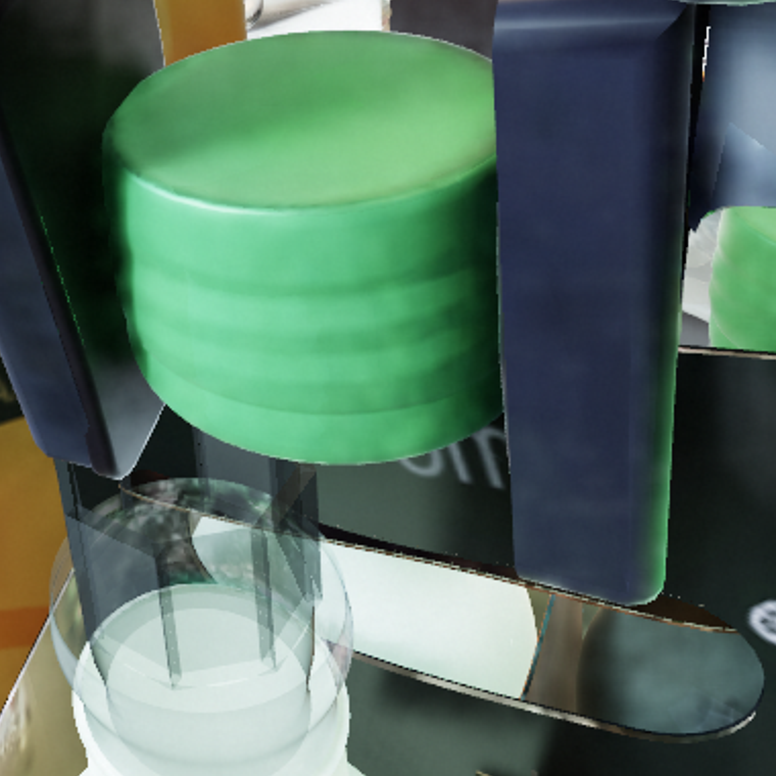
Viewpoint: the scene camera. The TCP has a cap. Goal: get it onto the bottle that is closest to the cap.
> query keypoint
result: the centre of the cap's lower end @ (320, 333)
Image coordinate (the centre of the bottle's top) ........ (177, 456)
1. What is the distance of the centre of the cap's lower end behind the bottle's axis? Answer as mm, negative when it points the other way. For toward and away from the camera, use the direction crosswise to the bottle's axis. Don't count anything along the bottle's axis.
-5.3
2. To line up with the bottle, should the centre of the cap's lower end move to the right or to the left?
left
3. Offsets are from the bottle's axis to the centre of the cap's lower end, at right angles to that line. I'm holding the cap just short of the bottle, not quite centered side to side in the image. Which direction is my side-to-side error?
Rightward.
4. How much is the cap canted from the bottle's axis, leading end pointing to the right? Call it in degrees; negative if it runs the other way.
2
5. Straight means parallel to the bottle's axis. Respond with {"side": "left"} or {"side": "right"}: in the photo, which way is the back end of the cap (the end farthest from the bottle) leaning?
{"side": "left"}
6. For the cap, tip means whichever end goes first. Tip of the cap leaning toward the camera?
No
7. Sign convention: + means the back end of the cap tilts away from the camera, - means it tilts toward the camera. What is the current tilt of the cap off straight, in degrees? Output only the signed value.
-4
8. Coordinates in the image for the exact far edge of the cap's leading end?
(299, 230)
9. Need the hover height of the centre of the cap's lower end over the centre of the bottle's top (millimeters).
15.0 mm
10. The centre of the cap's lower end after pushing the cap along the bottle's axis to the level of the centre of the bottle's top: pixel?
(329, 505)
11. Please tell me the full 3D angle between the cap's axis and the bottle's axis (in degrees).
5 degrees
